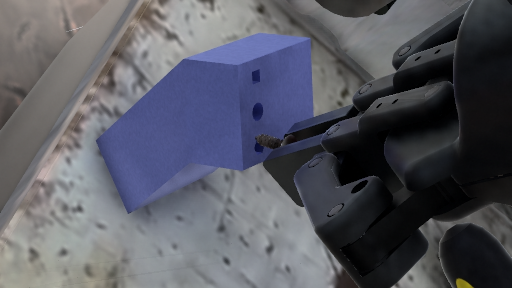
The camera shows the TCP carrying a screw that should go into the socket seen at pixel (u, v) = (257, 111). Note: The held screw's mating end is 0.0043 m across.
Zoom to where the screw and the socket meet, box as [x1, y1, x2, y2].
[190, 70, 310, 190]
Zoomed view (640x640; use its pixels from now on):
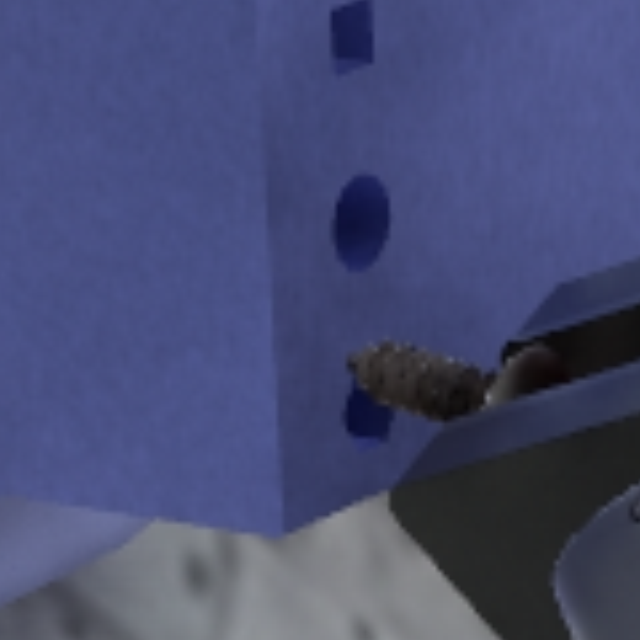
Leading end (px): x=350, y=360
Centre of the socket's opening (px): x=361, y=222
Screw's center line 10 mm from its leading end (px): x=472, y=398
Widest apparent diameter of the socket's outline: 99 px
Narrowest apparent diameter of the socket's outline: 56 px
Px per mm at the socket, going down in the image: 15.3
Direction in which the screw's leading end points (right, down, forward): [-0.78, -0.25, 0.58]
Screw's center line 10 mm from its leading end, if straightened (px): x=477, y=379
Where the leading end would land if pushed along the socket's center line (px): x=312, y=355
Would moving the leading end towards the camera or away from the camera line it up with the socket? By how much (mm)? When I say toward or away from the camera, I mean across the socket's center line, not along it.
Away, 3.5 mm
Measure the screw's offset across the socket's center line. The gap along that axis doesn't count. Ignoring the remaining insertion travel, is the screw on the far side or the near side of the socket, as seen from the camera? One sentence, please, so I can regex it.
It is on the near side.
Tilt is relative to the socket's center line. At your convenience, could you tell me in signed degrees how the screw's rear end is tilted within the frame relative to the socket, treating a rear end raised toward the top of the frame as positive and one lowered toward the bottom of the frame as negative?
-7.6°
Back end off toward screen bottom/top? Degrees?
Toward screen bottom, 7.6°
